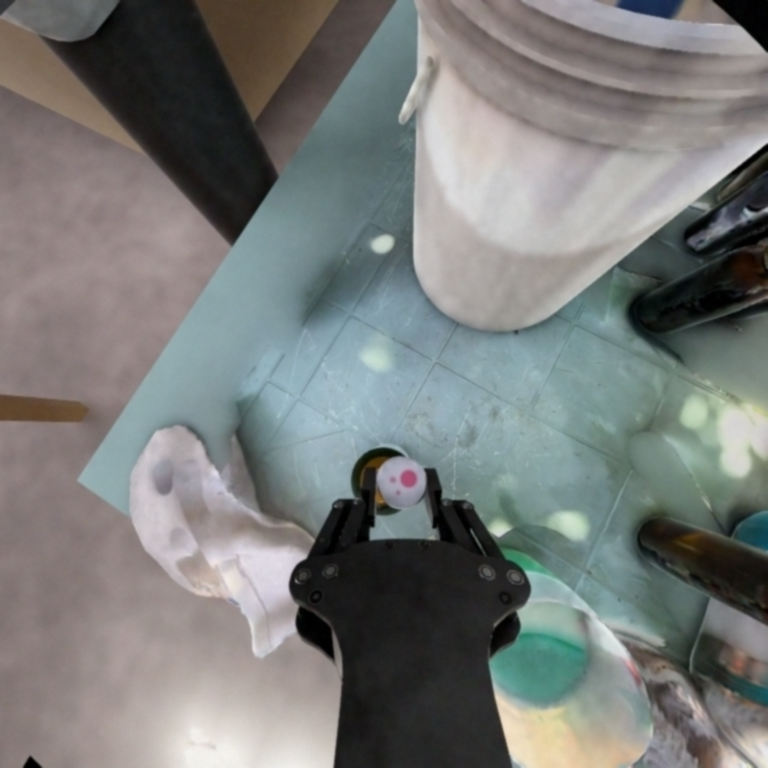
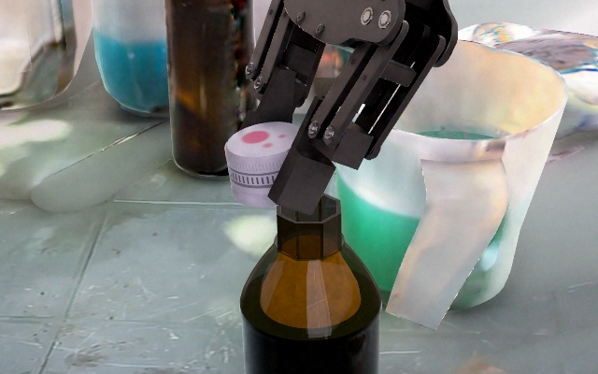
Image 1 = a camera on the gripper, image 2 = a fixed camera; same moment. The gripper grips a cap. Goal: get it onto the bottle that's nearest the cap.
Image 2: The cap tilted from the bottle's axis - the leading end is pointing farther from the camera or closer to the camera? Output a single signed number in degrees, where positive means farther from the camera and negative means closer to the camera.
-1

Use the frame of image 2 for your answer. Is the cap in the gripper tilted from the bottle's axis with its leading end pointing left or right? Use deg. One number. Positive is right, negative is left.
7

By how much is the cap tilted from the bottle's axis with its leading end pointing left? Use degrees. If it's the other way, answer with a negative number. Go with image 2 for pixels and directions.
-7

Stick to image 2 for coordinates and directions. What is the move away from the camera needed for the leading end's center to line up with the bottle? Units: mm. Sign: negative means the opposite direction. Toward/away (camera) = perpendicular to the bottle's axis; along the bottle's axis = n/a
-8

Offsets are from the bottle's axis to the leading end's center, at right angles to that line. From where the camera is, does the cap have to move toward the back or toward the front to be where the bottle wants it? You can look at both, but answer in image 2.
front

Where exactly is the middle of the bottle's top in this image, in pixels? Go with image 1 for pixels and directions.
[380, 491]

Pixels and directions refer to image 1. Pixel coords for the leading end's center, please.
[399, 480]

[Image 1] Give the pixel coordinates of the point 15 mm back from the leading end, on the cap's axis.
[401, 482]

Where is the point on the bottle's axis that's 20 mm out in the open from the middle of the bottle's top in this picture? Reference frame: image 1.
[377, 499]

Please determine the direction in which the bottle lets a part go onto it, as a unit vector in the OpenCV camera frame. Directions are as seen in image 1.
[0.06, 0.16, 0.99]

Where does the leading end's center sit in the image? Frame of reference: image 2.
[273, 186]

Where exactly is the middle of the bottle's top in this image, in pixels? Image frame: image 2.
[309, 207]

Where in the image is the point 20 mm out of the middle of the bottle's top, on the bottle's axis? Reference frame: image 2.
[308, 155]

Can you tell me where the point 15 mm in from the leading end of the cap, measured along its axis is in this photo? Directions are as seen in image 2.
[266, 148]

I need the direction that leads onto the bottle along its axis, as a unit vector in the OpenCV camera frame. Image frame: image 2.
[0.02, 0.88, 0.48]

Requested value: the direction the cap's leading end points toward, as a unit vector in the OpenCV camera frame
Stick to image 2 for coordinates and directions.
[0.15, 0.88, 0.46]

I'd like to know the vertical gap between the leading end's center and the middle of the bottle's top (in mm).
4 mm

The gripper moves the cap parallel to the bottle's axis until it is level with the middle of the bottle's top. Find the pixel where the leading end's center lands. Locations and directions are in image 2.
[274, 196]

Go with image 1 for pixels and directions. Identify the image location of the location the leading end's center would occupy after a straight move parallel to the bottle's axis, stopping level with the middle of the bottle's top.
[399, 479]
